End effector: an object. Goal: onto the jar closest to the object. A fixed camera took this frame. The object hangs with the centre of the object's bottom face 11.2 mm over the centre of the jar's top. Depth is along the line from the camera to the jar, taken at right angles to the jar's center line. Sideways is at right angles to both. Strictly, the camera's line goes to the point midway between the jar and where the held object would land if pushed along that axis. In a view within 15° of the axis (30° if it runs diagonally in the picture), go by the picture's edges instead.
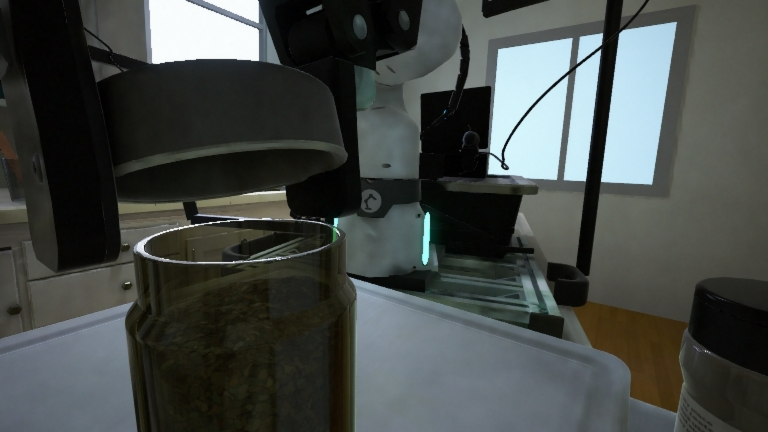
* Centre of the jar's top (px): (250, 235)
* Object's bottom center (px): (235, 180)
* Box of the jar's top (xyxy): [132, 218, 345, 264]
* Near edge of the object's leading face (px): (224, 152)
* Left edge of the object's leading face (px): (94, 200)
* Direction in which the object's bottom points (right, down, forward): [0.21, 0.98, 0.00]
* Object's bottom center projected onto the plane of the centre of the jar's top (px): (238, 235)
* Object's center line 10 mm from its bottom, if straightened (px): (232, 128)
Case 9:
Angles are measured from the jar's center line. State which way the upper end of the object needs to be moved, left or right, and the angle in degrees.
Right, 8 degrees
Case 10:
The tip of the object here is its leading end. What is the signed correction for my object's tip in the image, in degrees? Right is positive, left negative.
-8°
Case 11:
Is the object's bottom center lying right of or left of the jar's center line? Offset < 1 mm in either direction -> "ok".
Left
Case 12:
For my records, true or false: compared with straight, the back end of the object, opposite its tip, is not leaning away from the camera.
False
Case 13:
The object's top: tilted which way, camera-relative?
Away from the camera.
